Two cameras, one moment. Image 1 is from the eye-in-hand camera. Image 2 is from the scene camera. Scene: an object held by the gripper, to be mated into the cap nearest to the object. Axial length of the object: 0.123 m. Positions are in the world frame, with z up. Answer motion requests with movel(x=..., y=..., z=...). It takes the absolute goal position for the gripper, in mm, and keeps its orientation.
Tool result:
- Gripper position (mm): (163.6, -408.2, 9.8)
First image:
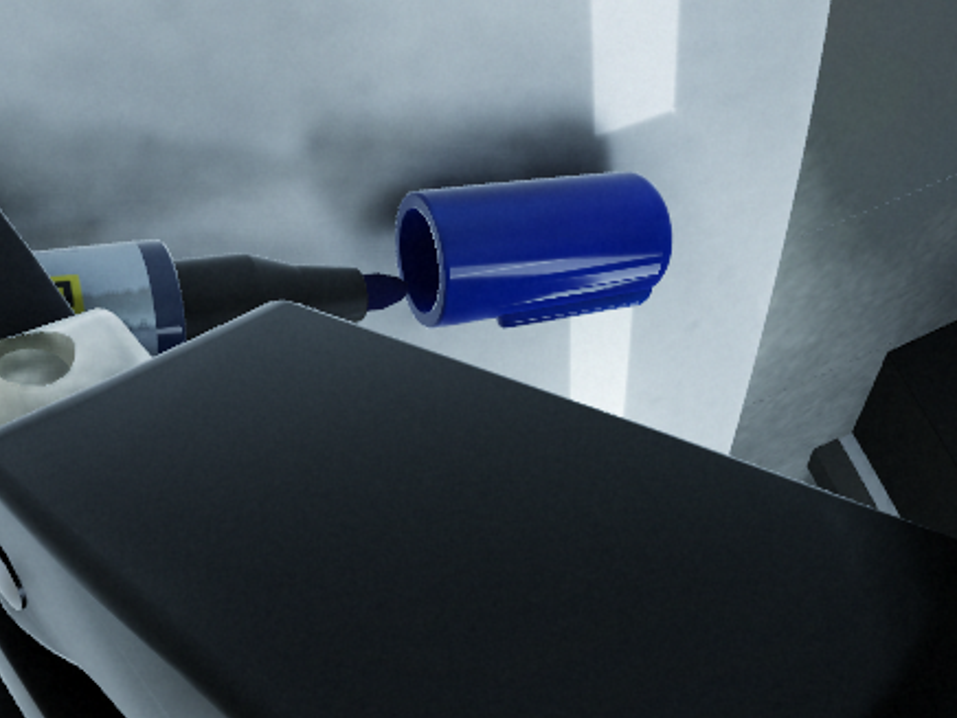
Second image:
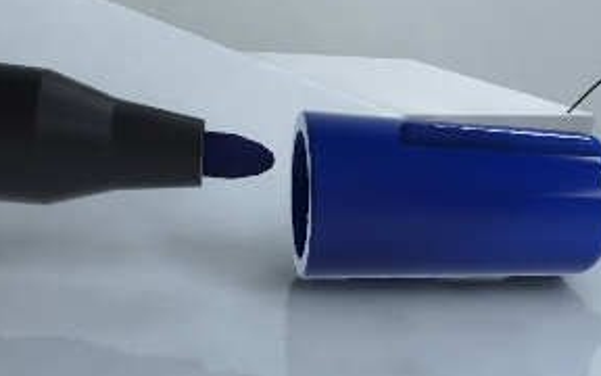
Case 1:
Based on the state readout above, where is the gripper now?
(163.6, -408.2, 9.8)
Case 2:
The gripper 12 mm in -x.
movel(x=151.6, y=-408.2, z=9.8)
